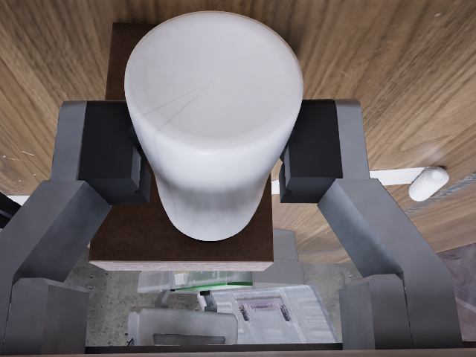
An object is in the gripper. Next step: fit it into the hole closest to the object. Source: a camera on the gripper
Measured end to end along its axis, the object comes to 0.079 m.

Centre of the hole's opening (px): x=210, y=203
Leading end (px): x=210, y=200
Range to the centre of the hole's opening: 16.6 cm
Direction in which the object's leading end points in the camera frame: [-0.07, 0.32, 0.95]
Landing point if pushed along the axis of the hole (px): x=210, y=212

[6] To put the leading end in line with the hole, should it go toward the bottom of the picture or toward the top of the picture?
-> Up

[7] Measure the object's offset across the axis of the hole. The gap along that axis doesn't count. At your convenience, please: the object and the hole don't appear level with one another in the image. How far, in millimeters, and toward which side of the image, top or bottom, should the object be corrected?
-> Toward the top, 3 mm

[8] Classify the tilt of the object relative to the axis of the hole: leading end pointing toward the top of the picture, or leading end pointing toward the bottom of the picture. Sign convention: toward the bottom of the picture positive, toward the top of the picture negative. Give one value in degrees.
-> 0.7
